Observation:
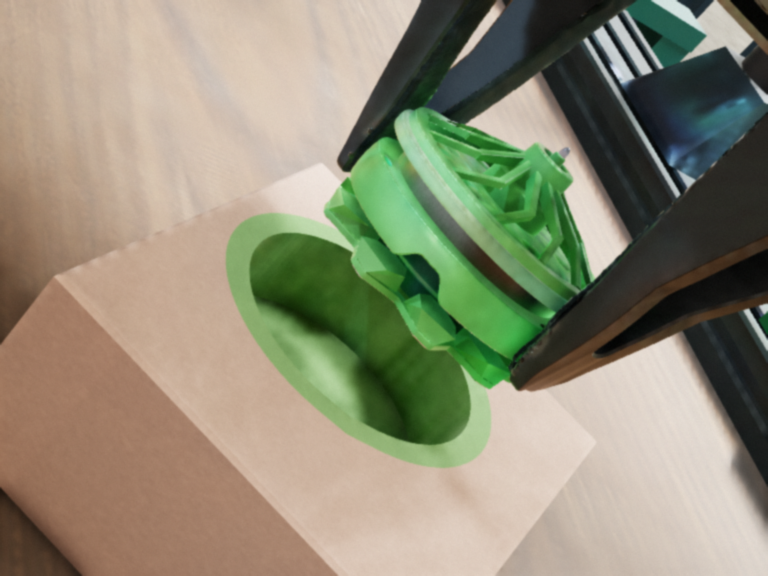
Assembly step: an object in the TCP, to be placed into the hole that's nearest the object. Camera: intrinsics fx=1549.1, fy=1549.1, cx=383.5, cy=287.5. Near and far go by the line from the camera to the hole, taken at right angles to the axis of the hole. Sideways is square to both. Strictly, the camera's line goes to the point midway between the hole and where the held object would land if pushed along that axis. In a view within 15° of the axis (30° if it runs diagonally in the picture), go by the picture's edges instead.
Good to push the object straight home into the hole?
No. Tilt the object's upper end 3 degrees to the left and 11 degrees toward the viewer, pivoting on its leading end. Move the object 1.7 mm to the left and 3.6 mm toward the viewer. Then slide it straight in.
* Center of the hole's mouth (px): [363, 335]
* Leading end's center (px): [417, 290]
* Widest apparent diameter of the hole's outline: 276 px
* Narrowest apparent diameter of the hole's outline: 131 px
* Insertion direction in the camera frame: [-0.61, 0.66, 0.45]
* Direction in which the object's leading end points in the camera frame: [-0.70, 0.66, 0.27]
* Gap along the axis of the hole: 12.8 mm
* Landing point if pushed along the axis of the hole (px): [376, 335]
